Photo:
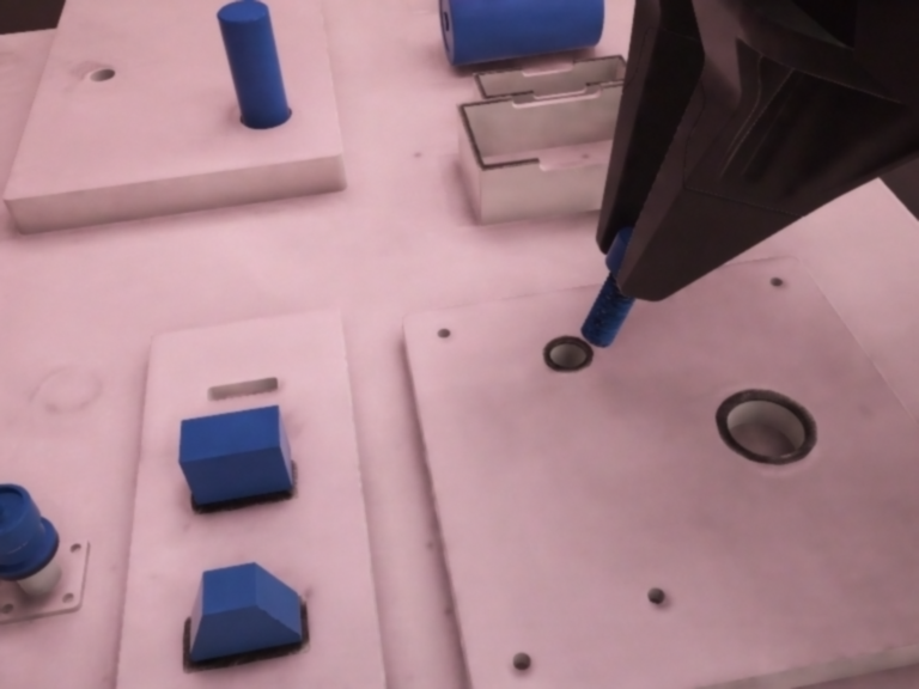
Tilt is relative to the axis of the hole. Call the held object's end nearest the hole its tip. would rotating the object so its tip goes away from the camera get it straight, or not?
yes
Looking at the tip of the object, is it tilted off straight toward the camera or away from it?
Toward
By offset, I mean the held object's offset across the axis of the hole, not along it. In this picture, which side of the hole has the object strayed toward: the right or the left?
It has strayed toward the right.
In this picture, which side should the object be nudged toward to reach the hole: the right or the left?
It should be nudged toward the left.
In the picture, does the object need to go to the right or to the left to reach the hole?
It needs to go to the left.
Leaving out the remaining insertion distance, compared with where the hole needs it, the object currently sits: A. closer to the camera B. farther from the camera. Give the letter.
A
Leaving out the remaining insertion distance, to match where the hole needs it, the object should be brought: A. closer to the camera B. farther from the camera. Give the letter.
B
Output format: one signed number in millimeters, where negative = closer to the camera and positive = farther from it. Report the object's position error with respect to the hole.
-2.0
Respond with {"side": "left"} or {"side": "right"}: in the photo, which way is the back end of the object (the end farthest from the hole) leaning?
{"side": "right"}
